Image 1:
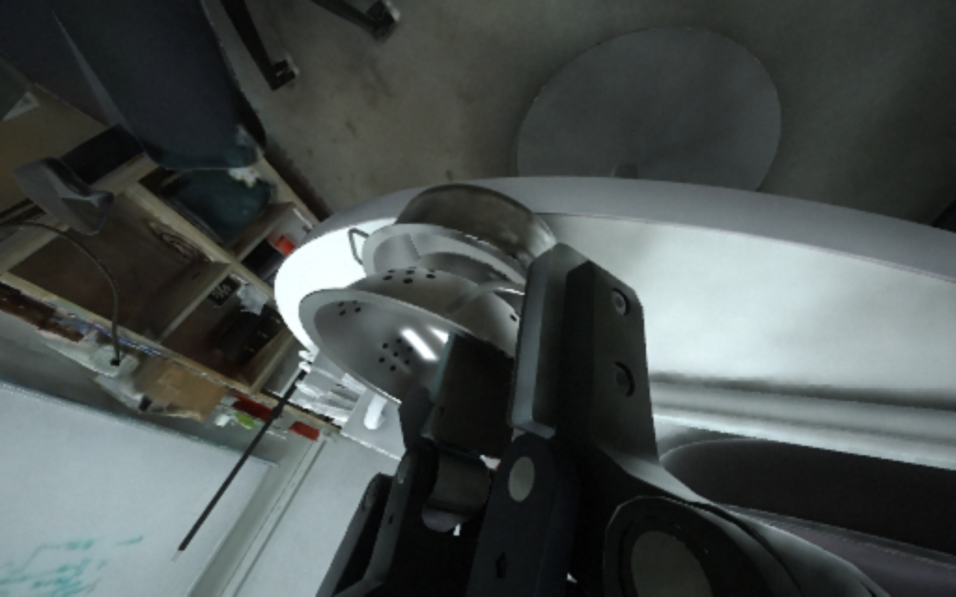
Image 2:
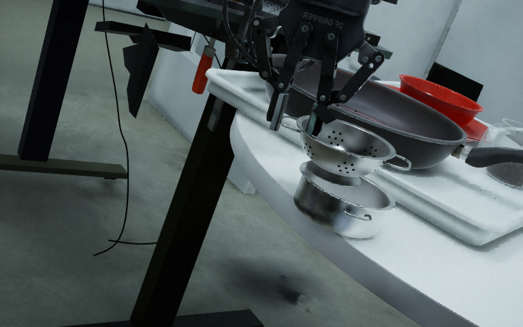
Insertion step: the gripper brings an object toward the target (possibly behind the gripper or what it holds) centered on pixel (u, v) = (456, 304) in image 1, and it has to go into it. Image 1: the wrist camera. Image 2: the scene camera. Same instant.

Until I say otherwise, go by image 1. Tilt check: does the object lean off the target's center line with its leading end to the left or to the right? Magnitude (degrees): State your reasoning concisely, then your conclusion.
Leading end at [468, 301]
30 mm back along its center line: [439, 361]
If it were straight, that would be at [440, 363]
The difference has a component of 1.9 px to the left
At about 2.63 px/mm, that's 1.9 / 2.63 = 0.7 mm
Its tail end leans asin(0.7 / 30) = 1° that way, so its leading end points to the right
Answer: right, 1 degree

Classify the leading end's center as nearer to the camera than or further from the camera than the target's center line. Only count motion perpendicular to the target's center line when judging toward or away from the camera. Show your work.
Image 1: leading end at [468, 301], target at [456, 304]
Image 2: leading end at [333, 173], target at [347, 184]
Let g be the gap along the axis, d the offset away from image 1's camera, and s the offset to the right in image 1
s ≈ 4.4 mm
In image 1 it looks -3.6 mm out along the axis: 0.88 g + 0.47 d - 0.01 s = -3.6
In image 2 it looks -17.2 mm across the axis (right is positive): 0.96 d - 0.29 s = -17.2
Solving: g = 4.8 mm, d = -16.6 mm
Answer: nearer
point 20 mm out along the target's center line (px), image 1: [439, 340]
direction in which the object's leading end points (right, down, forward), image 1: [0.35, -0.75, 0.56]
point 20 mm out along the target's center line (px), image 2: [355, 166]
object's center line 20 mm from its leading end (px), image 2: [339, 155]
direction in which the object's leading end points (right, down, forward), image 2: [-0.28, 0.90, 0.35]
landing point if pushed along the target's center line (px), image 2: [331, 177]
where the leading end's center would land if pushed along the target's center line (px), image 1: [472, 292]
